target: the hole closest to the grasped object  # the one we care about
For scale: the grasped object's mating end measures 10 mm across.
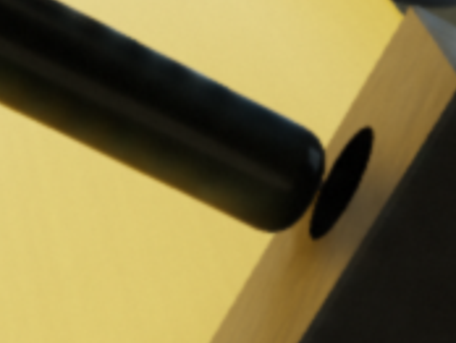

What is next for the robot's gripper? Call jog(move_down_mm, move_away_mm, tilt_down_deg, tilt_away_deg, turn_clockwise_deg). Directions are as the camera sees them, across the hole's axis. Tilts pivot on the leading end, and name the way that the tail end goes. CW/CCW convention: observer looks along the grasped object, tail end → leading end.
jog(-2.0, -2.6, 0, 0, 0)
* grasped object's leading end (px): [310, 193]
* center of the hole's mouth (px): [340, 182]
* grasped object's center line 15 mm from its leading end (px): [158, 116]
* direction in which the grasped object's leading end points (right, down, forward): [0.88, 0.44, 0.20]
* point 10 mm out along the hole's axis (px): [238, 131]
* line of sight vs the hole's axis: 75°
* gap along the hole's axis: 1 mm
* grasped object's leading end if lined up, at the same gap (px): [326, 175]
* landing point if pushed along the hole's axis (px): [323, 199]
